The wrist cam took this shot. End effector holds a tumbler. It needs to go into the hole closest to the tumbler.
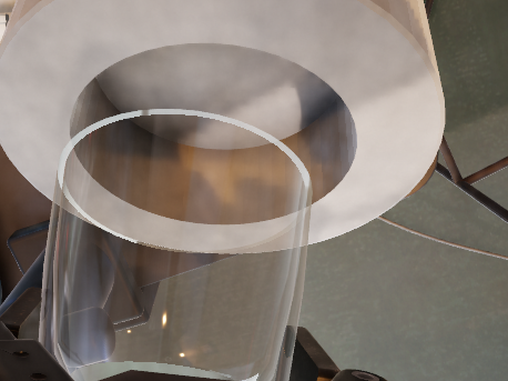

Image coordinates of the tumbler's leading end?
(184, 193)
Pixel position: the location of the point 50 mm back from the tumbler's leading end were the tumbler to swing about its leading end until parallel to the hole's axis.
(167, 354)
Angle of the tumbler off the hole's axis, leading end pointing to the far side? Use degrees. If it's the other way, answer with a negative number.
-0.3
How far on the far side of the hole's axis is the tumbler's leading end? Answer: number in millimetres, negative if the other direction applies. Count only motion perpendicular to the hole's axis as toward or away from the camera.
17.1
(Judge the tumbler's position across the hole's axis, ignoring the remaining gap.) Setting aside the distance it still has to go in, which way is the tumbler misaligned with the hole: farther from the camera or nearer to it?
Farther
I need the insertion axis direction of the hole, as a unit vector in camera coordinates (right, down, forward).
[0.07, -0.83, 0.55]
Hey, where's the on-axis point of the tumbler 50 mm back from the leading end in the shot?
(165, 354)
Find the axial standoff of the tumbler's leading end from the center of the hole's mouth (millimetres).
3.7 mm
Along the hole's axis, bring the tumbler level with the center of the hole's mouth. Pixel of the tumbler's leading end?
(185, 184)
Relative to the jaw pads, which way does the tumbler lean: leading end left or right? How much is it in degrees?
Left, 0.6 deg
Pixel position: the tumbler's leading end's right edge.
(309, 206)
